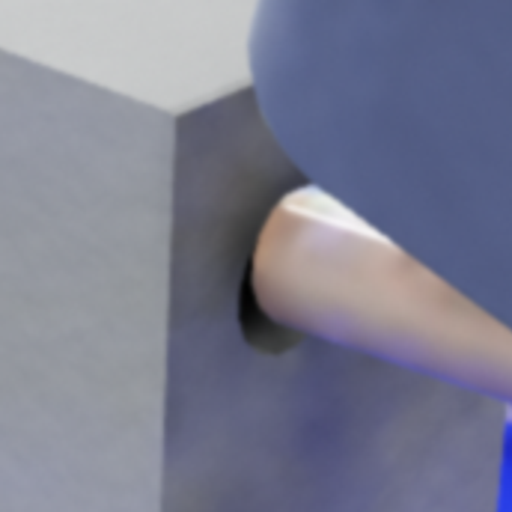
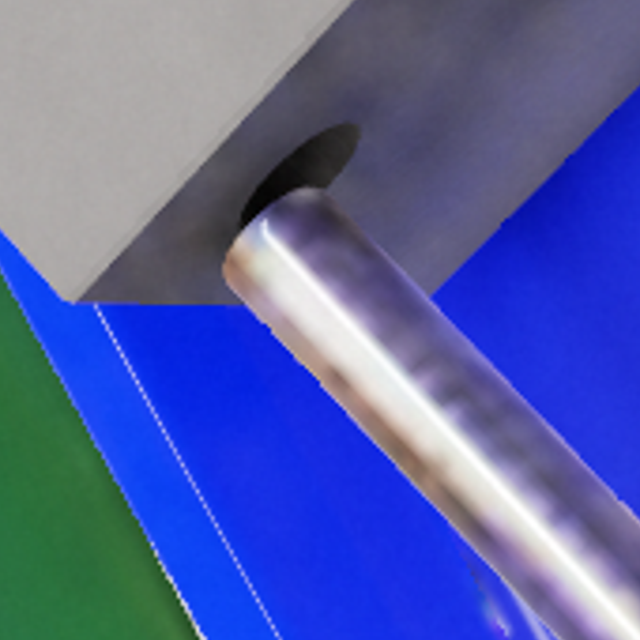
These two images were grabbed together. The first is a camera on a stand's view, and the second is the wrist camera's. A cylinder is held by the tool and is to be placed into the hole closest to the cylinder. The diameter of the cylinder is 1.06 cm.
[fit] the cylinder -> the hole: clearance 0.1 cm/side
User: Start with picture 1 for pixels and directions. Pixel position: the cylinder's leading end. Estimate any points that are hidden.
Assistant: [292, 252]
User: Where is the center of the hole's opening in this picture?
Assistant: [291, 277]
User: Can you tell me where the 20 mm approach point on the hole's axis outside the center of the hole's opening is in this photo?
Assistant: [501, 361]
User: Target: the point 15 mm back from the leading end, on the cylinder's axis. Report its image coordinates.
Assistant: [456, 306]
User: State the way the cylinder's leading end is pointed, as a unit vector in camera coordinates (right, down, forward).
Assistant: [-0.79, -0.29, 0.54]
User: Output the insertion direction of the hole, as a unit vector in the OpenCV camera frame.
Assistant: [-0.77, -0.33, 0.55]
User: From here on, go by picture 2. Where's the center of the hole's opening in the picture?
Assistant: [300, 179]
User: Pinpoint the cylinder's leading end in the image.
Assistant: [272, 232]
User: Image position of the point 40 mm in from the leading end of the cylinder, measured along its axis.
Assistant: [619, 601]
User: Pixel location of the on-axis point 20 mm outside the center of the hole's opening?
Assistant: [465, 361]
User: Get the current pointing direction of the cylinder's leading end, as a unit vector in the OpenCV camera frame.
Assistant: [-0.68, -0.72, 0.11]
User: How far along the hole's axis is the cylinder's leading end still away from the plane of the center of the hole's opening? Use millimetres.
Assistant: 3 mm
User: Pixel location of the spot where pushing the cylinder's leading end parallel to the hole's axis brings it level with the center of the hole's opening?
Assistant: [249, 207]
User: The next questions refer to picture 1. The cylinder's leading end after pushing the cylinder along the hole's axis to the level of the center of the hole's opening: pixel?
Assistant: [264, 241]
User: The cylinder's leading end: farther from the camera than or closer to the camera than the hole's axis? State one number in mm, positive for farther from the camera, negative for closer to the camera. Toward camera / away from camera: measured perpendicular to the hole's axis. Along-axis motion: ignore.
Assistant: -5
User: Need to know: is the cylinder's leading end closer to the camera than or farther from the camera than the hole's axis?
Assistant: Closer
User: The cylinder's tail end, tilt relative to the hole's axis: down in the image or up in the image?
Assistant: Up
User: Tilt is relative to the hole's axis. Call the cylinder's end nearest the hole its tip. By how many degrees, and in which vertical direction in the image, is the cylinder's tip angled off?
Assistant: 3° down
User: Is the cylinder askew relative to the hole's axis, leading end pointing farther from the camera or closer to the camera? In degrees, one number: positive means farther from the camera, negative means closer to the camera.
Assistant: -1
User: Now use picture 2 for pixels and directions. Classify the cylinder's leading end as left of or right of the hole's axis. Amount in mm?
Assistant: Left, 5 mm
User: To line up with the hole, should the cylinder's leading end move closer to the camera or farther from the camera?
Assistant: Farther
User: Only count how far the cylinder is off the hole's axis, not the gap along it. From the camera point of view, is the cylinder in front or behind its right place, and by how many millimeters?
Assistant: In front, 3 mm
